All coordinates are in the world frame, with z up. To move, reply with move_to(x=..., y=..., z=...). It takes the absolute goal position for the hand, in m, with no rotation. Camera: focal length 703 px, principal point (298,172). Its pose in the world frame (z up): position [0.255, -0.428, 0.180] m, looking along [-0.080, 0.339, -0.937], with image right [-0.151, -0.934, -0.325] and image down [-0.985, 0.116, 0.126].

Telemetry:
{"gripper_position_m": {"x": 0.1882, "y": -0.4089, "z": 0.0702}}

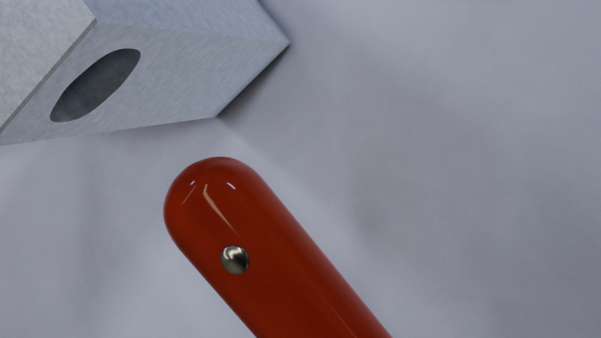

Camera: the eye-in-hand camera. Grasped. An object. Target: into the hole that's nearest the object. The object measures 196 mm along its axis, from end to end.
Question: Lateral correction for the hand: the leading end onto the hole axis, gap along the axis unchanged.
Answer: move_to(x=0.1848, y=-0.4036, z=0.0644)
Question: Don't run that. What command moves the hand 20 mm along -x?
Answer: move_to(x=0.1682, y=-0.4089, z=0.0702)
